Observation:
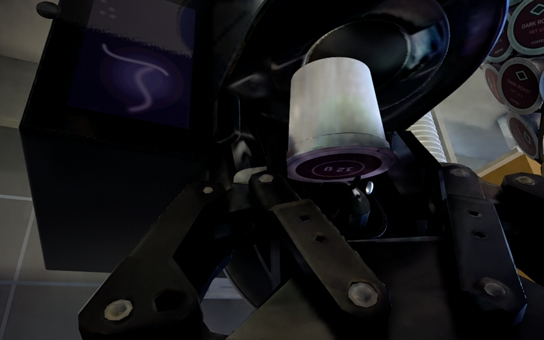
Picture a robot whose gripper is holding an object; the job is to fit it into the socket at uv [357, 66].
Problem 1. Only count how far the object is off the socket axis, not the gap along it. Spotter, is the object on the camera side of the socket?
Yes
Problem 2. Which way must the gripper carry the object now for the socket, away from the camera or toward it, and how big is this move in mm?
Away from the camera, 6 mm.
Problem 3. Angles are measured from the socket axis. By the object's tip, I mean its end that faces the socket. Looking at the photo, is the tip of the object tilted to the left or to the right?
To the right.
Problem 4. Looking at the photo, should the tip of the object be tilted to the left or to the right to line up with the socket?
To the left.
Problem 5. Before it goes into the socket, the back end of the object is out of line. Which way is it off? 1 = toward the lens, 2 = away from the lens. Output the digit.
2
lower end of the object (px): (329, 78)
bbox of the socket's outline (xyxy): [302, 20, 416, 102]
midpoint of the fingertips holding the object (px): (335, 151)
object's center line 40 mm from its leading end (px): (337, 158)
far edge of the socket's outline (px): (363, 100)
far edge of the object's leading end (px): (335, 96)
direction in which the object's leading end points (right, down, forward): [-0.04, -0.95, 0.30]
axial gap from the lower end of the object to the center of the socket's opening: 8 mm
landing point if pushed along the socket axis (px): (327, 65)
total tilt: 12°
